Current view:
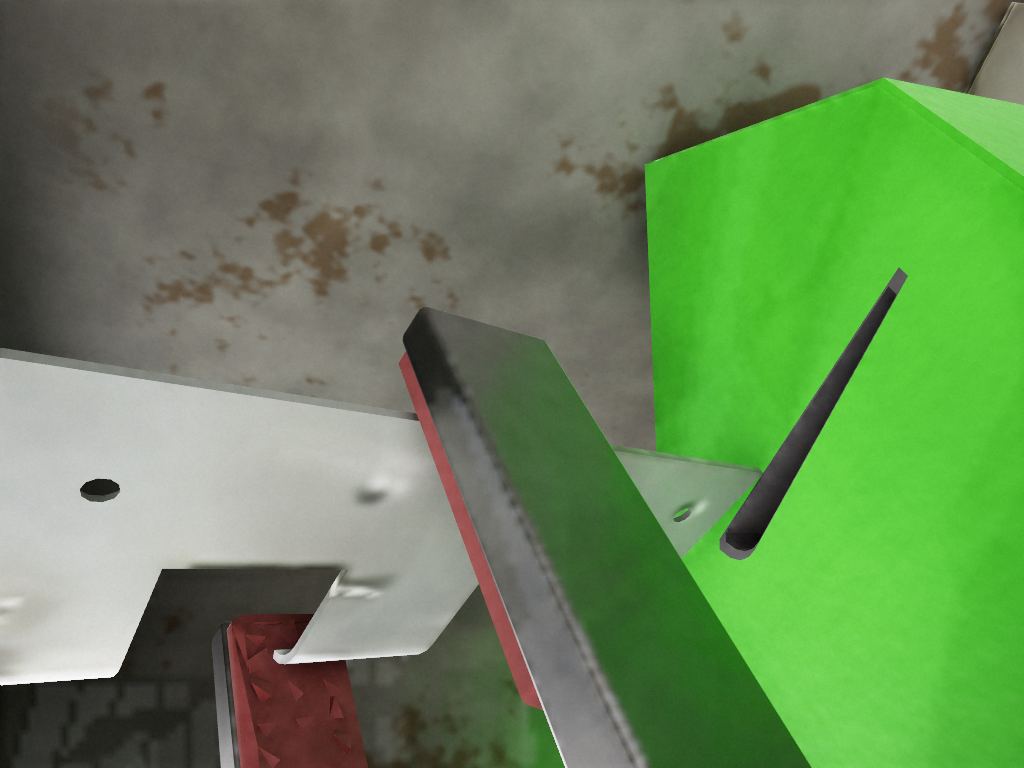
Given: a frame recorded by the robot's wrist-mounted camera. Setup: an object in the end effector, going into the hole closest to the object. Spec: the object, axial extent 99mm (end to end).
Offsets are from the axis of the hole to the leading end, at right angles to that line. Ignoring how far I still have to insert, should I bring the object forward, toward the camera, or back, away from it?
I should bring it forward.
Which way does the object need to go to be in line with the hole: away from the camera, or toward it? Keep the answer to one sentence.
It needs to go toward the camera.
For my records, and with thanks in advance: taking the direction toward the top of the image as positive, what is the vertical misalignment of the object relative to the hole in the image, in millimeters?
-20.3 mm
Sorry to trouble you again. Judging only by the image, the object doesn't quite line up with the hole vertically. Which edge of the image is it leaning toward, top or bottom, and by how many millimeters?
Bottom, 20.3 mm
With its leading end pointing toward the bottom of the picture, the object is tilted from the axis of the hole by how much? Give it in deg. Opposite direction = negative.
1.7
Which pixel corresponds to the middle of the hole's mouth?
[802, 448]
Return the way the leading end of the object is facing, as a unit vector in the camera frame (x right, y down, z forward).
[0.79, 0.16, 0.59]
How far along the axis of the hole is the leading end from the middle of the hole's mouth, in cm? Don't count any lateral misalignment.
1.14 cm
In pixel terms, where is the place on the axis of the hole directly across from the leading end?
[734, 444]
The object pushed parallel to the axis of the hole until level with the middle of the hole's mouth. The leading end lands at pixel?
[723, 571]
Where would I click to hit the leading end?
[664, 569]
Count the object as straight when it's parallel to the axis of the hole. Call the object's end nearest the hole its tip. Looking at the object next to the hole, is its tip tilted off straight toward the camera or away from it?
Its tip is tilted off away from the camera.
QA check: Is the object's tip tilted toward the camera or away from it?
The tip is tilted 24.6° away from the camera.
